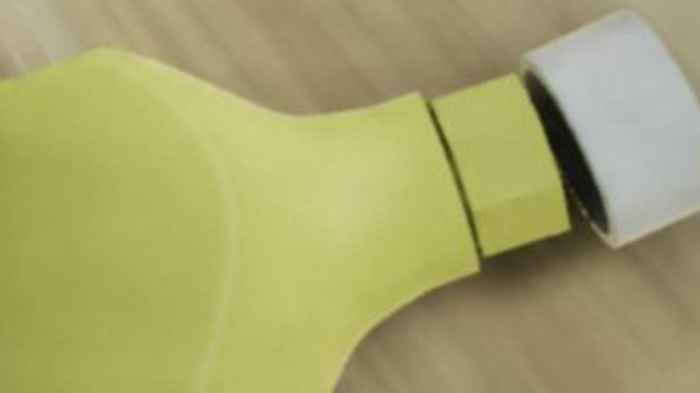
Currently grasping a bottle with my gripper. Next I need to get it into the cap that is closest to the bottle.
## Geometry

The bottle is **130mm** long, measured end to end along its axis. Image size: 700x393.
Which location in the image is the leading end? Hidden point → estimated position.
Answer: (538, 150)

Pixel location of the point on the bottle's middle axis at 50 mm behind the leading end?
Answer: (165, 276)

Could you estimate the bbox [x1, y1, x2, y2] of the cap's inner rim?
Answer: [524, 69, 611, 234]

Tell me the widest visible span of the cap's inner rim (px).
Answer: 185 px

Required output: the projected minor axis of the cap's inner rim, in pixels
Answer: 27 px

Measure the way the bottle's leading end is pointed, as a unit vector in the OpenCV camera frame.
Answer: [0.95, -0.32, -0.02]

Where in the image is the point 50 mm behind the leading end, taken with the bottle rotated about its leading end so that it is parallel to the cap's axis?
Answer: (181, 317)

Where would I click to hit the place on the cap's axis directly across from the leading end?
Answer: (542, 162)

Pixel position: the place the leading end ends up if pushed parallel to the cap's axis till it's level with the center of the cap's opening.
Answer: (562, 139)

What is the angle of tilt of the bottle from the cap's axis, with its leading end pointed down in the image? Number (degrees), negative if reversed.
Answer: 6

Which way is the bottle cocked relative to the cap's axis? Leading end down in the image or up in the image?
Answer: Down

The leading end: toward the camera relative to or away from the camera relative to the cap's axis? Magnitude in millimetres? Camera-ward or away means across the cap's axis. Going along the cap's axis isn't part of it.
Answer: Toward, 2 mm
